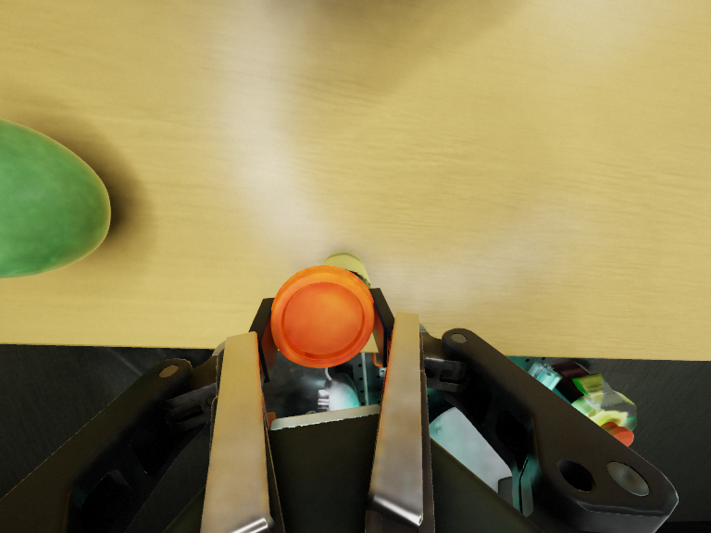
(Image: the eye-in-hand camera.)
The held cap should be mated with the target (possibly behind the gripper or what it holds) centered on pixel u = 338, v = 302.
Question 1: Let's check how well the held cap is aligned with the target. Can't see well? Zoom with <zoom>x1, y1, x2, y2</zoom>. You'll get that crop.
<zoom>230, 200, 410, 380</zoom>
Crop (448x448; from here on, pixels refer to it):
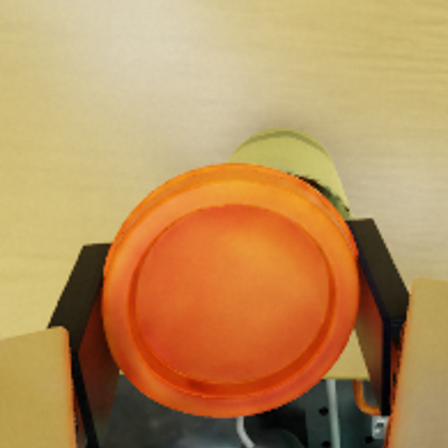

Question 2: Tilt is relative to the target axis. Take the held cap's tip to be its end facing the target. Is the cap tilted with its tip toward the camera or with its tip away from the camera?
It's tilted 6° with its tip away from the camera.

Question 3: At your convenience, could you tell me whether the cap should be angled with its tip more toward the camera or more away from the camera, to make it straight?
Toward

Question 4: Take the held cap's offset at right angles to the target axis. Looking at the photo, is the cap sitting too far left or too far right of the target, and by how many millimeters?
Too far left, 8 mm

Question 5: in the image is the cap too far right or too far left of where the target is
too far left

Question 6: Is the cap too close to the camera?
Yes.
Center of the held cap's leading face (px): (232, 287)
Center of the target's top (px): (269, 255)
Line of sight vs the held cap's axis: 27°
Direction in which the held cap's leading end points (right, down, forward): [-0.10, -0.26, 0.96]
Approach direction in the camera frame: [-0.07, -0.37, 0.93]
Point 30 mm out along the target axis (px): (270, 331)
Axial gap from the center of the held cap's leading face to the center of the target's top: 24 mm
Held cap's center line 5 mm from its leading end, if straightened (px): (231, 301)
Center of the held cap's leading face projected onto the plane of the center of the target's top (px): (237, 232)
